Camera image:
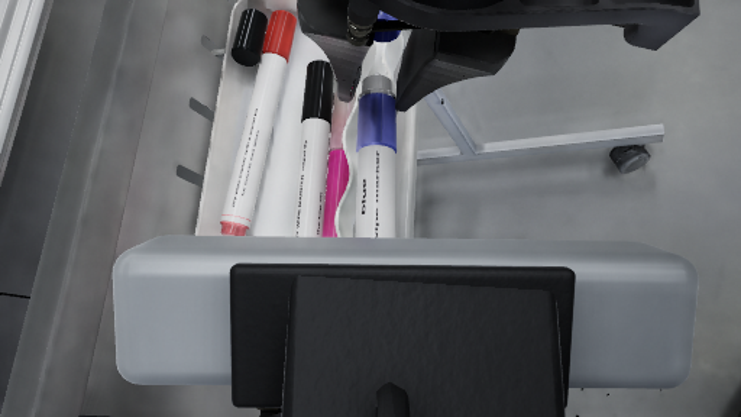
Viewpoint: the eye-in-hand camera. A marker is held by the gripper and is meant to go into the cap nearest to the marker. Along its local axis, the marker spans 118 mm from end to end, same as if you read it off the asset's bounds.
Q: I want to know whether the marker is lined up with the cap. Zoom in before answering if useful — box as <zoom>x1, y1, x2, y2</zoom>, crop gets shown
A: <zoom>270, 0, 470, 200</zoom>
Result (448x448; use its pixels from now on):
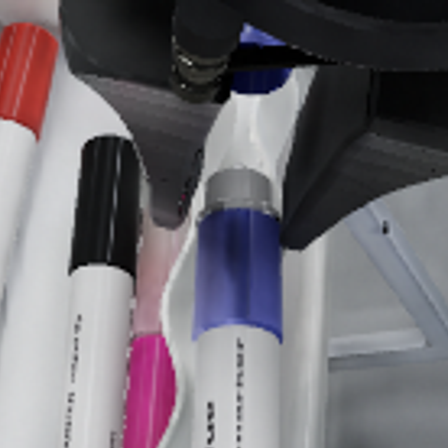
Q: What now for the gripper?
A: Swing the marker's tail end 5 deg left and 7 deg closer to the camera, pivoting on its leading end. Move the marker 3.1 mm closer to the camera. Then guide it straight in.
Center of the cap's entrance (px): [249, 69]
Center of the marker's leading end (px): [238, 164]
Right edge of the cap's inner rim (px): [285, 73]
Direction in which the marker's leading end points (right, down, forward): [0.02, -0.95, 0.30]
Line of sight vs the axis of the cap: 47 deg
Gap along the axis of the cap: 22.0 mm
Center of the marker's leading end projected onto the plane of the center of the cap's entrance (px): [248, 80]
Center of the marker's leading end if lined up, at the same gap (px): [239, 154]
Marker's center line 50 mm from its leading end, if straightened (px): [213, 382]
